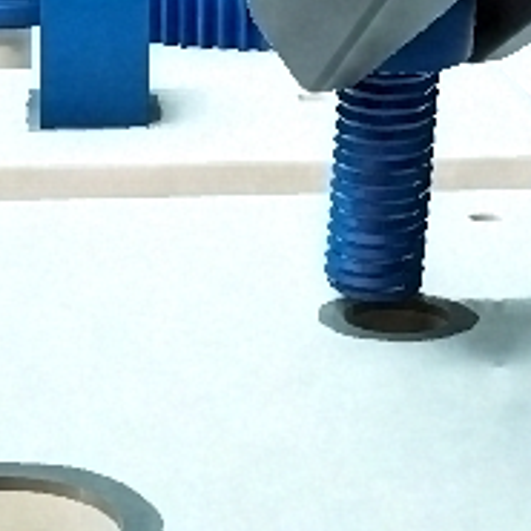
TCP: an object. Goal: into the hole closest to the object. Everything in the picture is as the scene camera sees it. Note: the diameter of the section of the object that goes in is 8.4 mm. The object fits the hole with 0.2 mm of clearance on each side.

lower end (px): [373, 281]
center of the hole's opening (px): [396, 316]
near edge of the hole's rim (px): [396, 333]
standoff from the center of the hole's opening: 0.002 m
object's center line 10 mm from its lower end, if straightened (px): [376, 163]
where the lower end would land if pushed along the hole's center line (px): [372, 302]
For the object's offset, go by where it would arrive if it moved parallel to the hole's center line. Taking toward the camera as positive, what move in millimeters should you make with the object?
3 mm
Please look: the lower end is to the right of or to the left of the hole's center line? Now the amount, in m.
0.002 m left
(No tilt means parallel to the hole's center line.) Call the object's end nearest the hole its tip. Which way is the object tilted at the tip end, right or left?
Left
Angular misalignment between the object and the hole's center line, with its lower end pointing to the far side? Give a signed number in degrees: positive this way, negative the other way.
7
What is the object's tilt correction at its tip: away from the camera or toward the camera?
The tip needs 7° toward the camera.
